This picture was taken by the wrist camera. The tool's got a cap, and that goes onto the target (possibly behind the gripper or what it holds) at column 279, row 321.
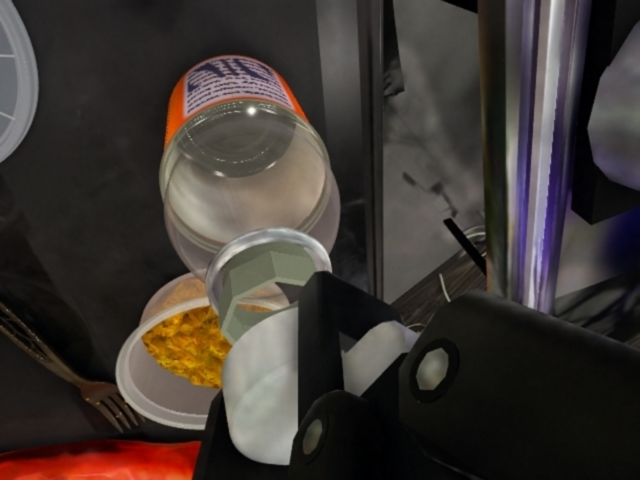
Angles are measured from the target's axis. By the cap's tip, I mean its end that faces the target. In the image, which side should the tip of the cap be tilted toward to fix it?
Right
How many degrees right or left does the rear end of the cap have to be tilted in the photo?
4° left.
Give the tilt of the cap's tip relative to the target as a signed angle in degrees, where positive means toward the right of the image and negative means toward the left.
-4°
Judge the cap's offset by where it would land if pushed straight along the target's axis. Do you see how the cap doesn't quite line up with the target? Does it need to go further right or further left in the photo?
It needs to go further left.
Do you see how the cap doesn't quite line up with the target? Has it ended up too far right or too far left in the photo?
It's ended up too far right.
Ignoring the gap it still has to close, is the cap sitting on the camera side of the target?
Yes
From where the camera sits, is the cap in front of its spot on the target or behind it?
in front
